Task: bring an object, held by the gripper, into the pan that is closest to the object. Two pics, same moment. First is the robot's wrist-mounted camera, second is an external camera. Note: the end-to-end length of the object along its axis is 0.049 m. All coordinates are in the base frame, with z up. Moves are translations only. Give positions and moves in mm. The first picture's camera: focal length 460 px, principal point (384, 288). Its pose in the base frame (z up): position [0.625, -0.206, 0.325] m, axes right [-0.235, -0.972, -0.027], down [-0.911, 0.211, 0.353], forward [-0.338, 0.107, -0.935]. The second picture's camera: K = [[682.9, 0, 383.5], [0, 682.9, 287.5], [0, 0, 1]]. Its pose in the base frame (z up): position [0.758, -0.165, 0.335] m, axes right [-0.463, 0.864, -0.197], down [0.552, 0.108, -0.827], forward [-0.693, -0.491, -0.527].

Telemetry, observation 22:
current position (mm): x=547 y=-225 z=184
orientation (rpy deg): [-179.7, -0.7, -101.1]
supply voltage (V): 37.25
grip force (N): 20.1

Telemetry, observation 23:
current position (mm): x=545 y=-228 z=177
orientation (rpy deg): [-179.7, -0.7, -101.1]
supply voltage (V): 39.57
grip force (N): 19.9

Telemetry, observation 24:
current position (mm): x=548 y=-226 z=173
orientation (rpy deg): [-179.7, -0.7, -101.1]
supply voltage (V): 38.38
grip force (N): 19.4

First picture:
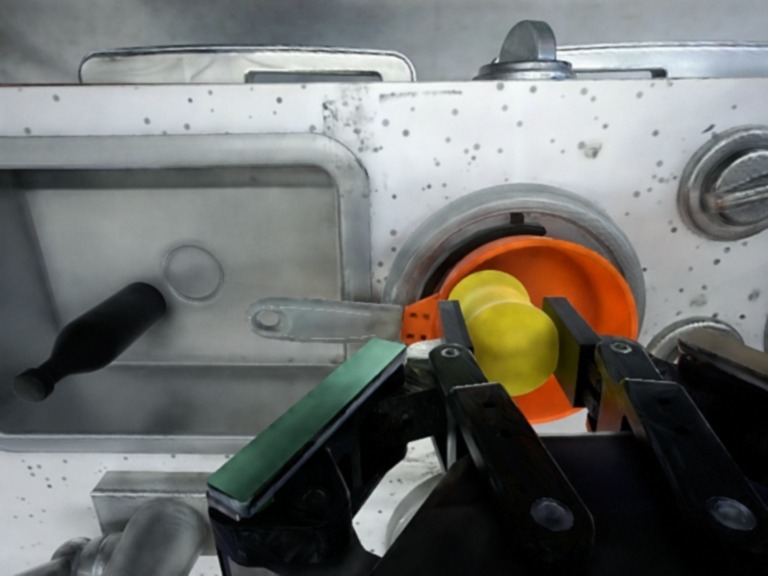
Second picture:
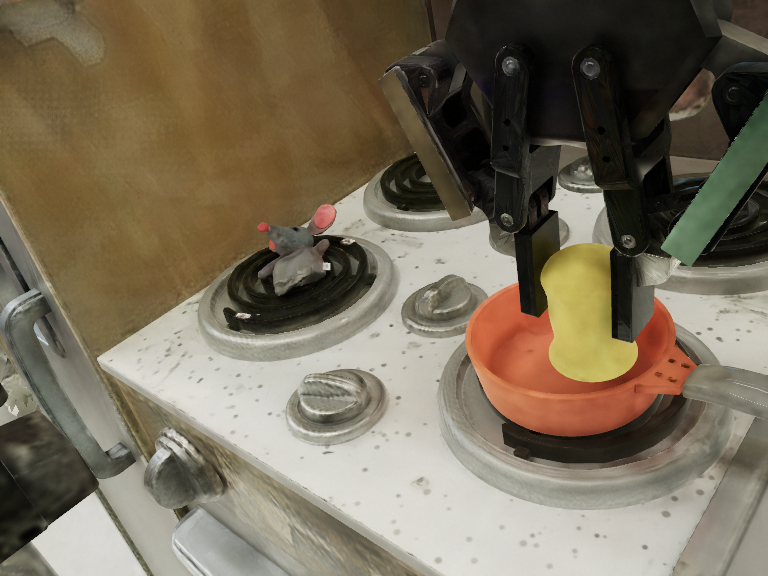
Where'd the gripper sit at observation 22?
x=547 y=-225 z=184
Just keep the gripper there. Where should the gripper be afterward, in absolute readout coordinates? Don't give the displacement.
x=548 y=-226 z=173
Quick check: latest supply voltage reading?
38.38 V
